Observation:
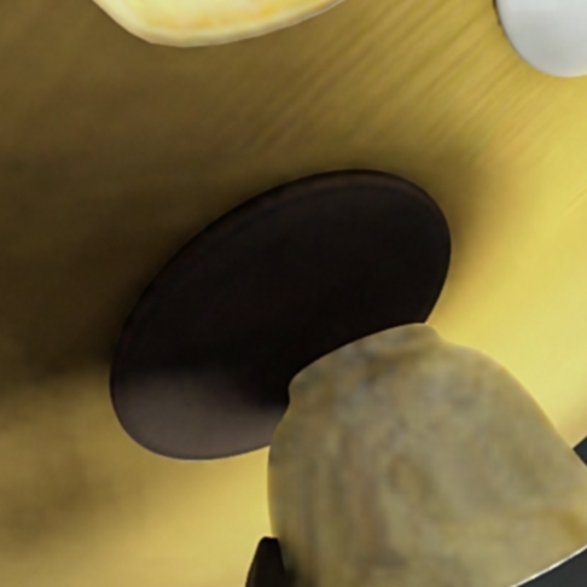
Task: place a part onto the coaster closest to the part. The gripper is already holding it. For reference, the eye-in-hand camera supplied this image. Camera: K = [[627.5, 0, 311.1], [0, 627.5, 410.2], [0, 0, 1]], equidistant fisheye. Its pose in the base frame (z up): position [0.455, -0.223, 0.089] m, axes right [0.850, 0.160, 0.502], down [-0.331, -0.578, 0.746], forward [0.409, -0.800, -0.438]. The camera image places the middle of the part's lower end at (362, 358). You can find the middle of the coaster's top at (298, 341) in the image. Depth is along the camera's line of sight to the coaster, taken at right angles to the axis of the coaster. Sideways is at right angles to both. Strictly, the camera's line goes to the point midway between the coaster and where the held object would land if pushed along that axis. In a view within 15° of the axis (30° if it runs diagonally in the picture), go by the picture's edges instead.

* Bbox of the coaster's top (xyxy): [113, 176, 453, 462]
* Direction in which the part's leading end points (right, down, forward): [-0.36, -0.92, 0.17]
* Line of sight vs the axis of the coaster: 58°
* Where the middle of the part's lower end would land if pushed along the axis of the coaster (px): (318, 301)
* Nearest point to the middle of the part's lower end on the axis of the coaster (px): (338, 397)
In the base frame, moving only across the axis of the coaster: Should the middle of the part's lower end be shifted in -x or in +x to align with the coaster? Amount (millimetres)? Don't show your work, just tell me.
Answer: -x, 3.7 mm
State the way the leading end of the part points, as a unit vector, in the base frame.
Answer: [0.07, 0.34, -0.94]
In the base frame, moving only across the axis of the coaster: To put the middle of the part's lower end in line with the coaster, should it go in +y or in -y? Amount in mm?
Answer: -y, 13.0 mm
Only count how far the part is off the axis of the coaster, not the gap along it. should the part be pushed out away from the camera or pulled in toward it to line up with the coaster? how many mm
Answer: pushed out away from the camera, 9.1 mm
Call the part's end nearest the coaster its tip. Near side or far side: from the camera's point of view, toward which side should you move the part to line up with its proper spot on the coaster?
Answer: Far side
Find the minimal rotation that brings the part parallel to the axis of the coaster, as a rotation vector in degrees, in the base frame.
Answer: [-20, 4, 0]
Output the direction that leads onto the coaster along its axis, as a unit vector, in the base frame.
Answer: [0.00, 0.00, -1.00]
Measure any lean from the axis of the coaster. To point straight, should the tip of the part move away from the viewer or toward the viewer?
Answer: away
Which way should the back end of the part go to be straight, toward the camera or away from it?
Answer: Toward the camera, by 15°.
